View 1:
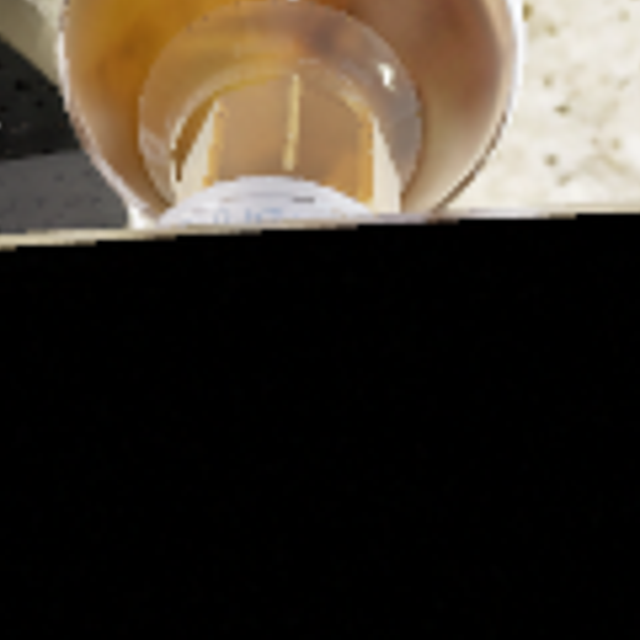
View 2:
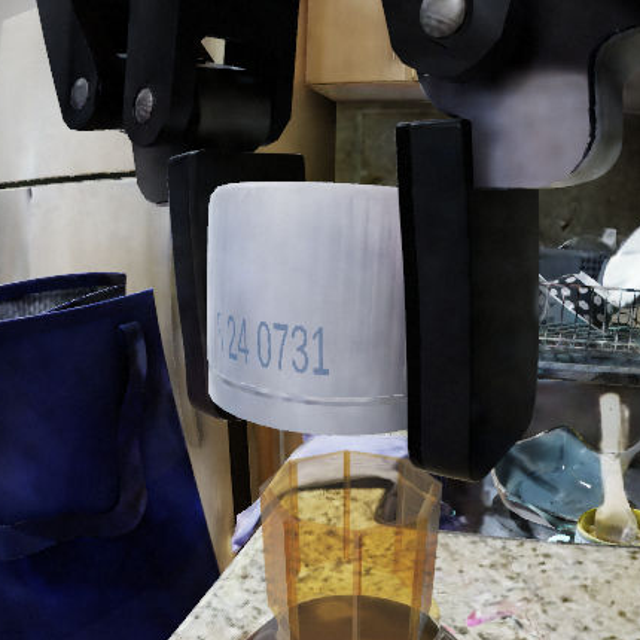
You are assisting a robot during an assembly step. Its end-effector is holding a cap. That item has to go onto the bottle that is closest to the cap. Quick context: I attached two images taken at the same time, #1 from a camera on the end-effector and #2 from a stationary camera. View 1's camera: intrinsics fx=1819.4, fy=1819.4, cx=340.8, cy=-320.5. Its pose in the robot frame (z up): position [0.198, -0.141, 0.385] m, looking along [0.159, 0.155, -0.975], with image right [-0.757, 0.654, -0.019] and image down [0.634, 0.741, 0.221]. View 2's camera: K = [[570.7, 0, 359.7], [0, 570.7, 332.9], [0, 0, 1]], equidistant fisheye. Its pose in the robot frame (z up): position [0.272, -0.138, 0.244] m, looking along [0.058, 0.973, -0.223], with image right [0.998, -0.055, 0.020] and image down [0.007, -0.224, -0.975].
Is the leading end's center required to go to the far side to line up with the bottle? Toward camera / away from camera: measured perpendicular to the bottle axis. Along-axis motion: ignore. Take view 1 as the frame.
Yes
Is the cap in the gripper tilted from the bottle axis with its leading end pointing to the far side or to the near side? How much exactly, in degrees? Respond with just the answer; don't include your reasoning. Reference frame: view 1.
Near side, 2.1 deg
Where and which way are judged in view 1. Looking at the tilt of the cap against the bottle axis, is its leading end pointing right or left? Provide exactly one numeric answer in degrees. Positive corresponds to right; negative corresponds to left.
+0.6
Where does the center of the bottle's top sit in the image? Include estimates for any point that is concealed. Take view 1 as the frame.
(283,270)
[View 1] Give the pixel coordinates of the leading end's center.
(274,312)
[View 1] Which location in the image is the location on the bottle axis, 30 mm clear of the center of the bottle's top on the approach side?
(267,443)
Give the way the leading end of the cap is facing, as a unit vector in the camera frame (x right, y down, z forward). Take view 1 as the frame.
[0.03, -0.26, 0.97]
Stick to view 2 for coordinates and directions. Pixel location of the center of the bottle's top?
(351,486)
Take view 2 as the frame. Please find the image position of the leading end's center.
(331,390)
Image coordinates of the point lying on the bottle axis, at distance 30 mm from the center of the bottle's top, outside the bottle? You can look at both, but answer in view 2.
(355,271)
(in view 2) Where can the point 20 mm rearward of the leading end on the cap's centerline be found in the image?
(338,228)
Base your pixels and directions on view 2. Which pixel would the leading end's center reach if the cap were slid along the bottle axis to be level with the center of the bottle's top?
(331,498)
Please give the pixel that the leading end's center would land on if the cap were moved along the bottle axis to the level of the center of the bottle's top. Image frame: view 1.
(282,232)
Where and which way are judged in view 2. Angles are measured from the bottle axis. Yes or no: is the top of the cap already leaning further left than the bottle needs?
no
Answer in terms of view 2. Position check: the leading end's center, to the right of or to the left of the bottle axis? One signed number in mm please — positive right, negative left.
-2.8
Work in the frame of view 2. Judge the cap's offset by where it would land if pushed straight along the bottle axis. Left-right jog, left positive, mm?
-2.8 mm
